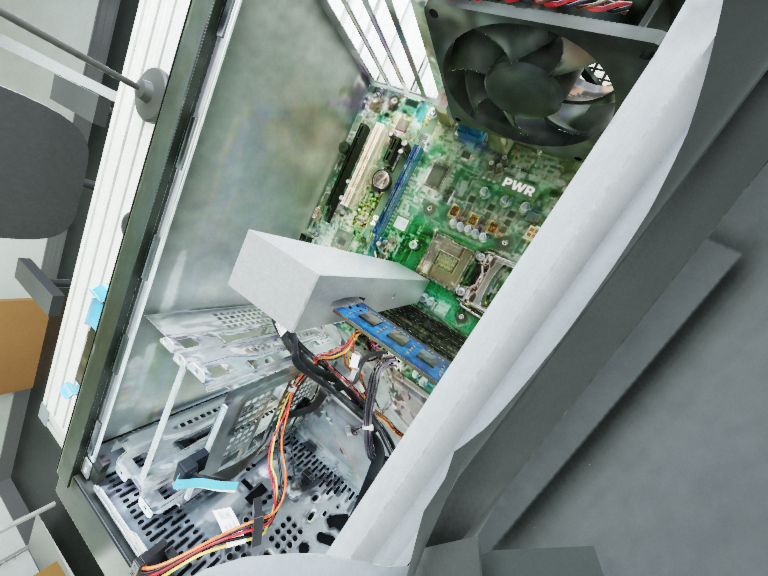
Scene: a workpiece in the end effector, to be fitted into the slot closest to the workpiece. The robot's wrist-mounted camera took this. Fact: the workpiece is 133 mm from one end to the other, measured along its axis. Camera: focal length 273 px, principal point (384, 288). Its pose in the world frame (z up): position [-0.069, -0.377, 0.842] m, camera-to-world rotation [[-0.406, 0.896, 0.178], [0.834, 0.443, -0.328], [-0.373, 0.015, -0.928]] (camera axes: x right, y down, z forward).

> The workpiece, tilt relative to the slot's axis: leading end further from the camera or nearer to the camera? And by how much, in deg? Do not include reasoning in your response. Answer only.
3° nearer

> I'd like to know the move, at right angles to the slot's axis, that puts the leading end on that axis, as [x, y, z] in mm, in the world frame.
[-1.9, 0.1, -0.7]

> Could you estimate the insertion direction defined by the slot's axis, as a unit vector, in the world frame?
[-0.05, -1.00, 0.00]

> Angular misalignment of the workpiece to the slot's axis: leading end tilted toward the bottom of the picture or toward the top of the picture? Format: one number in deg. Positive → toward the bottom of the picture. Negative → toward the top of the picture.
-1

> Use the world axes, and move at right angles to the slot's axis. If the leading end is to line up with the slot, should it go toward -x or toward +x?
-x
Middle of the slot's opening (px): (349, 301)
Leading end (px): (349, 306)
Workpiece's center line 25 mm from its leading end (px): (393, 336)
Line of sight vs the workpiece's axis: 70°
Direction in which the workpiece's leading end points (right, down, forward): [-0.81, -0.52, 0.27]
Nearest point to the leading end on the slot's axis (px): (352, 303)
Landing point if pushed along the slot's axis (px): (347, 305)
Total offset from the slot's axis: 2.1 mm
